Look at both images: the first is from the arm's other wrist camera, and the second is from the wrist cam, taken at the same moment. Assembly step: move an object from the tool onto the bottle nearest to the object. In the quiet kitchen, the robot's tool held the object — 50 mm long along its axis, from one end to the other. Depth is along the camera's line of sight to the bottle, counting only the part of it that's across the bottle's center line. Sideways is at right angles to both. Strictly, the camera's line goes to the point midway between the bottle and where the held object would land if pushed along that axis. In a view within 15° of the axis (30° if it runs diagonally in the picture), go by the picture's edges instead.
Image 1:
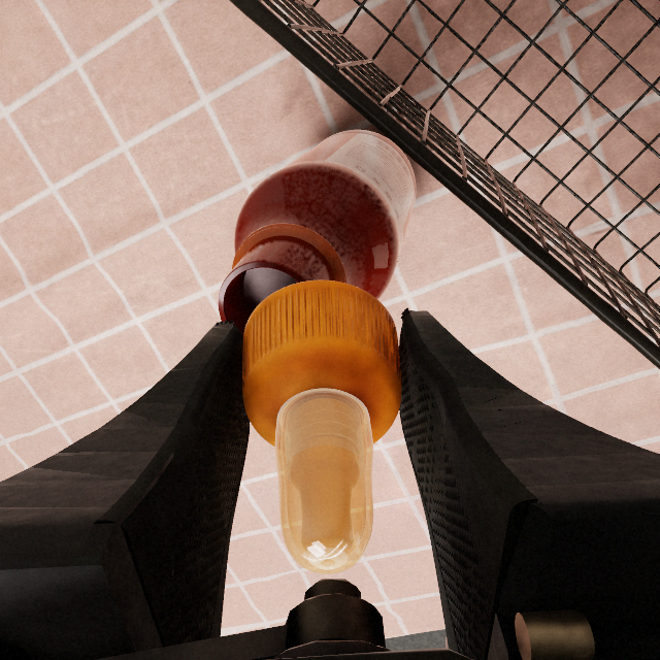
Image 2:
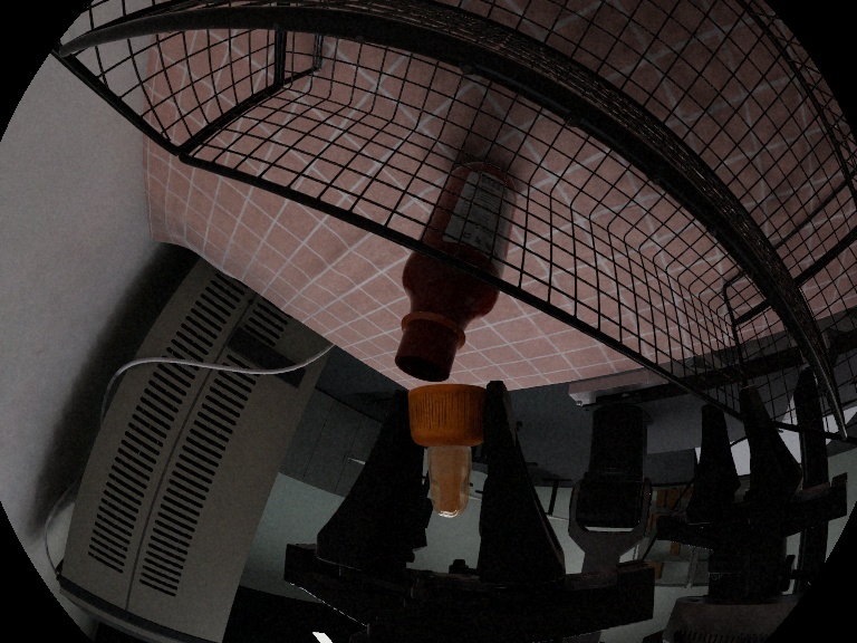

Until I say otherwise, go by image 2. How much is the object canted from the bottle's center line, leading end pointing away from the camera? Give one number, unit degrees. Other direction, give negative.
-6
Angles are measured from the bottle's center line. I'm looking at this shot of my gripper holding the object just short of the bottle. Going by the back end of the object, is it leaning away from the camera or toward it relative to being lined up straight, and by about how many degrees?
Away from the camera, 6°
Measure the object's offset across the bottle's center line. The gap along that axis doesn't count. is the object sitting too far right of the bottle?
yes
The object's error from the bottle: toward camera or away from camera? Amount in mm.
Toward camera, 4 mm.
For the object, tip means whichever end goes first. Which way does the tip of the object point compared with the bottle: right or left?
Left
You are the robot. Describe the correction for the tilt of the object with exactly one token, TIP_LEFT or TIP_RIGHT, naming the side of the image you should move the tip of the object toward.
TIP_RIGHT
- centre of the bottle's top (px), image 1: (267, 311)
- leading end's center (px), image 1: (320, 342)
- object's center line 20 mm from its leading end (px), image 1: (321, 412)
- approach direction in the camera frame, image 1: [0.19, -0.44, 0.88]
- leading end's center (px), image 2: (448, 393)
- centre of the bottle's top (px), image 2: (421, 369)
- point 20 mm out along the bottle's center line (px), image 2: (406, 412)
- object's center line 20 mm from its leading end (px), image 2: (448, 442)
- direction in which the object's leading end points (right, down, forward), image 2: [0.01, -0.90, 0.43]
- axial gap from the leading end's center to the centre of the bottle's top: 0.8 cm
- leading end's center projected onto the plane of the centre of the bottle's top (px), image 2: (453, 375)
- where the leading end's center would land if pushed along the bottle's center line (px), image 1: (328, 325)
